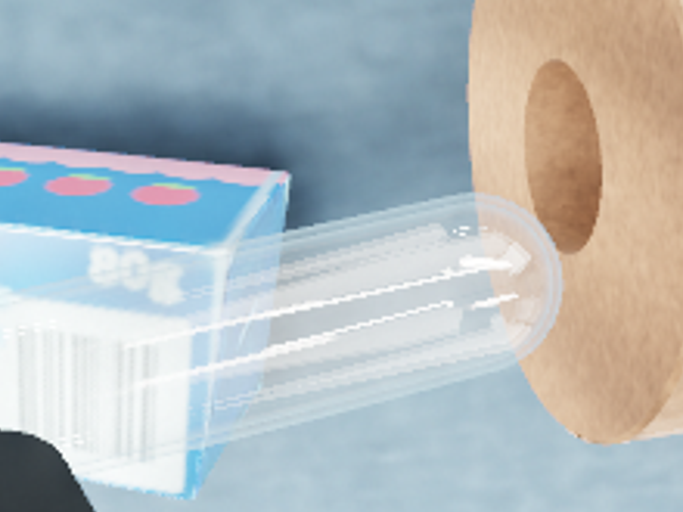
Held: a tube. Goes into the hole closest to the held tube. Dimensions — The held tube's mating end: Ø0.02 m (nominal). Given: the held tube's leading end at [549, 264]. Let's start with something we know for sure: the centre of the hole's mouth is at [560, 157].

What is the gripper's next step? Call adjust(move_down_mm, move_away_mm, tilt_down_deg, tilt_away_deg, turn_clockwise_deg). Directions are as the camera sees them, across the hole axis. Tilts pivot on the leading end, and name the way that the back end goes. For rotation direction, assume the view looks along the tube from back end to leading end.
adjust(-11.9, -3.5, -7, 7, 0)
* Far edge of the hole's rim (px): [525, 164]
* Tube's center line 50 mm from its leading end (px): [122, 366]
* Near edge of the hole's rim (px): [600, 148]
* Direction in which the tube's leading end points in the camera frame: [0.97, -0.21, 0.13]
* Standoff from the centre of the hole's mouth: 0.11 cm
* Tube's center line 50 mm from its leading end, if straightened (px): [111, 309]
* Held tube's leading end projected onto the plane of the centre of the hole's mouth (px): [558, 263]
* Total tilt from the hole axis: 9.2°
